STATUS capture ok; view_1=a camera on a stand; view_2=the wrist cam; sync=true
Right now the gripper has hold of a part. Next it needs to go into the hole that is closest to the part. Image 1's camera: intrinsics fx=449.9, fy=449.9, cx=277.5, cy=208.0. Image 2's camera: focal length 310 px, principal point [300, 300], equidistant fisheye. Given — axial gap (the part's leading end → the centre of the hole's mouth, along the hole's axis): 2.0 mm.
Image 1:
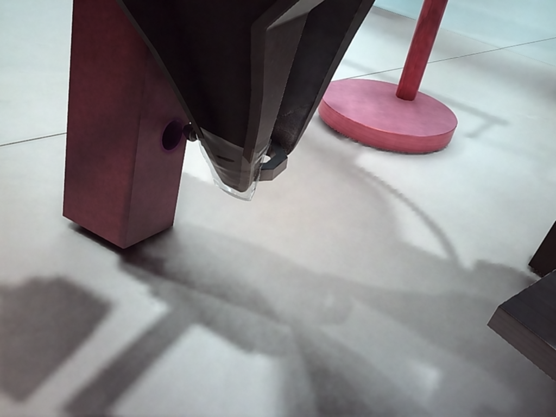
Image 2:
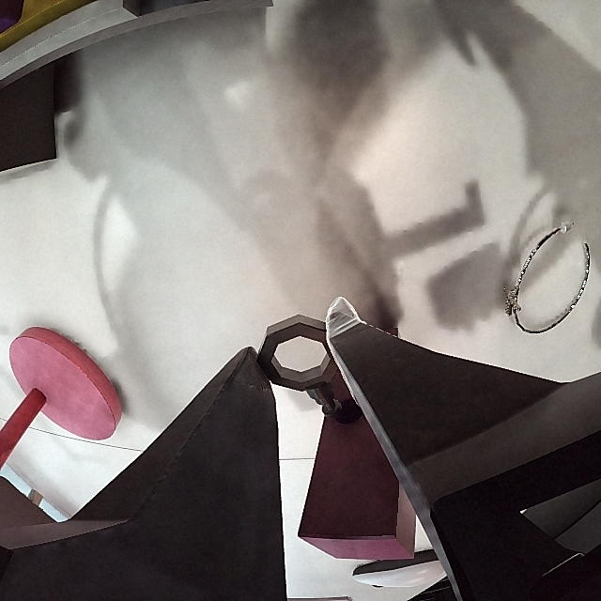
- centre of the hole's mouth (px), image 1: [172, 135]
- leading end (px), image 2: [335, 414]
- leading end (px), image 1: [185, 129]
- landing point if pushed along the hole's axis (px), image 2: [337, 418]
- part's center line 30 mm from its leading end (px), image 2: [294, 344]
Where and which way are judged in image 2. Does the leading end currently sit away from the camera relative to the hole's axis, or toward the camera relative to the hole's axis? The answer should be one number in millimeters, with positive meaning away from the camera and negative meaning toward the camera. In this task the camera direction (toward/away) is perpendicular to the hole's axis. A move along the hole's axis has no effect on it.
-0.2
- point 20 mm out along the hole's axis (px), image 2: [324, 368]
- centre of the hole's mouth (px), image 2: [349, 410]
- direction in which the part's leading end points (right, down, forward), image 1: [-0.86, -0.39, 0.33]
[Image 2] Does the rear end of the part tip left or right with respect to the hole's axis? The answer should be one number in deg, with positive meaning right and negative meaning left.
+0.8
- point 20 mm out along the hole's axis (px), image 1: [223, 156]
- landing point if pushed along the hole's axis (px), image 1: [180, 127]
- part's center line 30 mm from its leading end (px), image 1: [262, 161]
